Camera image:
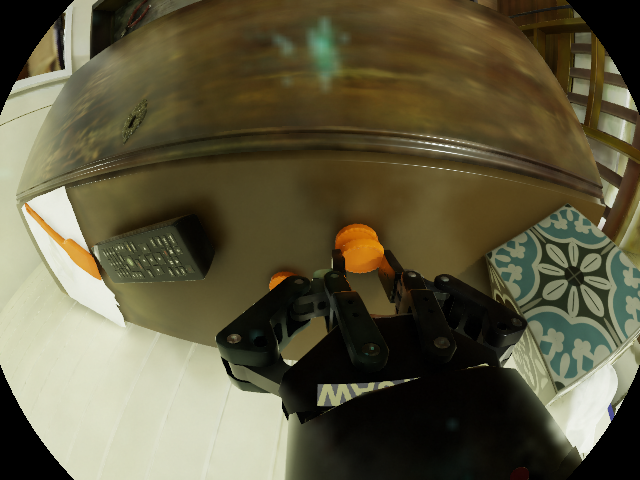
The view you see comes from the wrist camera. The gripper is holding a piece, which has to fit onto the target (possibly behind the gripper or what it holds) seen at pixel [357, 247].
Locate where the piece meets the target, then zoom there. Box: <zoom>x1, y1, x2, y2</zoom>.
<zoom>310, 200, 410, 300</zoom>
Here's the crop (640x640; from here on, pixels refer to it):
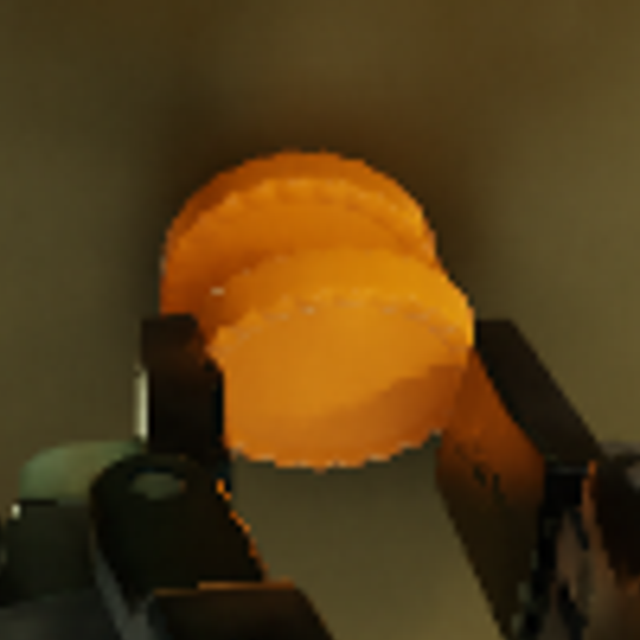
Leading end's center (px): [329, 340]
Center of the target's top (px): [301, 302]
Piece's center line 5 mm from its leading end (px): [333, 375]
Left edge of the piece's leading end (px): [186, 354]
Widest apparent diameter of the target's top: 280 px
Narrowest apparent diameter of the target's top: 228 px
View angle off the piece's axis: 52°
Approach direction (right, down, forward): [0.09, -0.56, 0.82]
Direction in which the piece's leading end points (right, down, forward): [0.02, -0.75, 0.66]
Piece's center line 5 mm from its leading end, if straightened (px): [331, 367]
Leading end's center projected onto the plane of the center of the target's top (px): [326, 312]
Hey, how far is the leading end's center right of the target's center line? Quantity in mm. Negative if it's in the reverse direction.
2.8
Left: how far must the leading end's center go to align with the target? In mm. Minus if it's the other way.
2.8
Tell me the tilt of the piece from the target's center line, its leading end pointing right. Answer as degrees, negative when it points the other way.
-1
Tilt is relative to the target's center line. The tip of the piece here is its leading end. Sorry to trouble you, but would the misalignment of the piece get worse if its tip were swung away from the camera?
No
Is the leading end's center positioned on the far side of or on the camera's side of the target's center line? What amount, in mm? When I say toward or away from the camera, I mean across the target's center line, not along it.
1.7 mm to the far side
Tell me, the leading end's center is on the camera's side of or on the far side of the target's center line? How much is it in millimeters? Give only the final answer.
1.7 mm to the far side
